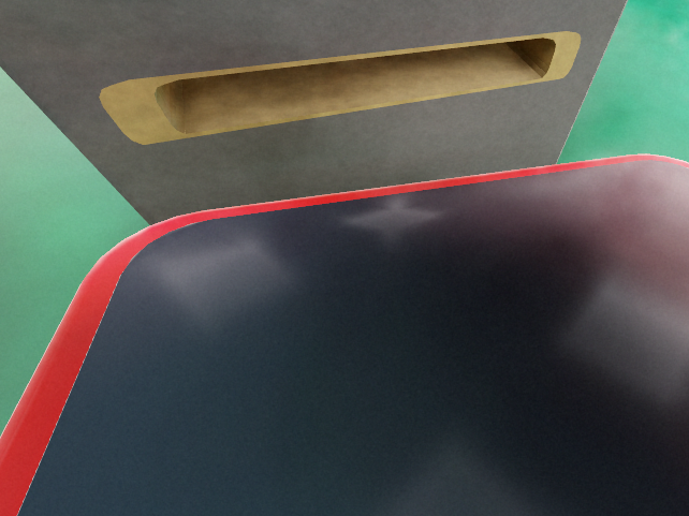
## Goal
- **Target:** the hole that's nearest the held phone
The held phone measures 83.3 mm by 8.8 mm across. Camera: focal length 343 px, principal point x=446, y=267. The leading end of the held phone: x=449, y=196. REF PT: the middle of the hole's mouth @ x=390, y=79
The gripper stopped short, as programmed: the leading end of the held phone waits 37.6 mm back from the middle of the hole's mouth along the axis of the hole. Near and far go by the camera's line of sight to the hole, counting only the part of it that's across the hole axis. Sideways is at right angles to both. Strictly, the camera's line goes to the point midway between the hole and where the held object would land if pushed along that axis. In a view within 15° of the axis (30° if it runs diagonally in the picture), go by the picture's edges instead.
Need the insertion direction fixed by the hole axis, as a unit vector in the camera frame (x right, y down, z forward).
[-0.41, -0.78, 0.48]
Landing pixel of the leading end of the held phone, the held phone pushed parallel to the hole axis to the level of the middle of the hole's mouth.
x=374, y=73
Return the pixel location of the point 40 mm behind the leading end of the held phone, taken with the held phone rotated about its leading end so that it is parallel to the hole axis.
x=619, y=476
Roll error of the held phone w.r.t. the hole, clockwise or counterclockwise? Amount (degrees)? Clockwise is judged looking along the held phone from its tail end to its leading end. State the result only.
Clockwise, 2°
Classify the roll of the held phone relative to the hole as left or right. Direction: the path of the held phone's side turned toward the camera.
Right
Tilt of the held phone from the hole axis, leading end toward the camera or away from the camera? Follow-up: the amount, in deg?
Away, 12°
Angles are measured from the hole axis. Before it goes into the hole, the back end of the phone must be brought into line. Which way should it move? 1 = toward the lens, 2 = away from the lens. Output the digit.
2
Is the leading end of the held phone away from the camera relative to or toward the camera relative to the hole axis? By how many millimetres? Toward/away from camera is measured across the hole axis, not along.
Toward, 3.3 mm
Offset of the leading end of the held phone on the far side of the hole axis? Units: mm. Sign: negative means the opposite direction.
-3.3
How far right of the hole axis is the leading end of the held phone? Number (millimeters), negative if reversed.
-2.1
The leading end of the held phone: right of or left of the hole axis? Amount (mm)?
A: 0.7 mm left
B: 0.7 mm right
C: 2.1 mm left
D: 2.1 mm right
C
